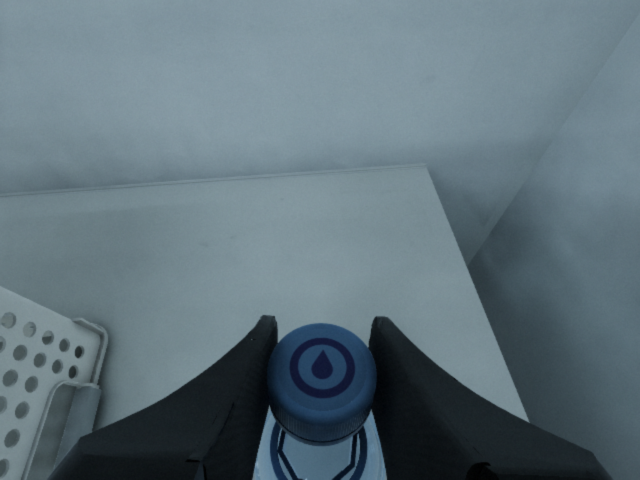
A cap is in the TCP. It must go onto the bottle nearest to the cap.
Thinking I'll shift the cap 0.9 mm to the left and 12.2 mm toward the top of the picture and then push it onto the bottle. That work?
No. That move goes the wrong way. Tilt the cap's upper end 2° to the left and 15° toward the bottom of the picture, pivoting on its leading end. Shift the cap 0.9 mm to the left and 12.2 mm toward the bottom of the picture. Then guide it straight on.
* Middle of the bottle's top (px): x=318, y=439
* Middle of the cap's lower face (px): x=320, y=389
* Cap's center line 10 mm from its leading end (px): x=321, y=372
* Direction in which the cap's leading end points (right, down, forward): [-0.03, 0.78, 0.63]
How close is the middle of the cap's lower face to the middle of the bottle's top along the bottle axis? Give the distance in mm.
Unclear from nearly end-on: roughly 5 to 18 mm. A side view would help.
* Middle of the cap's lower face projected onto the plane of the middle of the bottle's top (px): x=320, y=397
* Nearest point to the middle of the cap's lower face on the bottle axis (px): x=317, y=436
